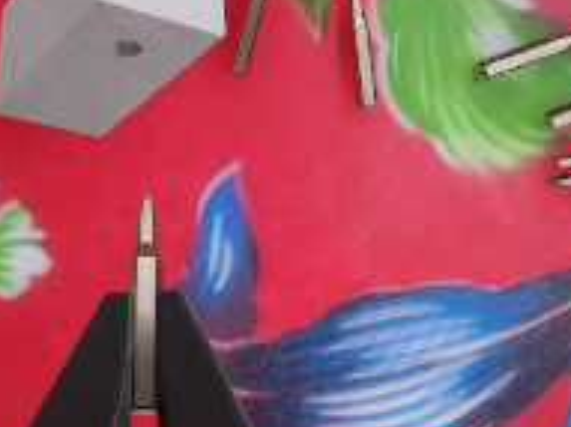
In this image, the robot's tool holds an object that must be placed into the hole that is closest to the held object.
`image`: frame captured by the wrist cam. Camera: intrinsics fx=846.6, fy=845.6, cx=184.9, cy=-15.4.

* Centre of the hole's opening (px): (124, 49)
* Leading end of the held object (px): (147, 195)
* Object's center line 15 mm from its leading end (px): (145, 308)
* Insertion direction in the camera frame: [-0.03, -0.82, 0.56]
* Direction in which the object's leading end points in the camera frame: [-0.01, -0.84, 0.55]
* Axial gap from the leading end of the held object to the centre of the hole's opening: 23.2 mm
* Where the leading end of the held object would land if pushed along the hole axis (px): (147, 49)
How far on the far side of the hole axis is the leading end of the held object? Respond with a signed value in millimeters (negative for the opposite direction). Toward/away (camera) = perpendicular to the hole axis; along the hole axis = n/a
+0.2
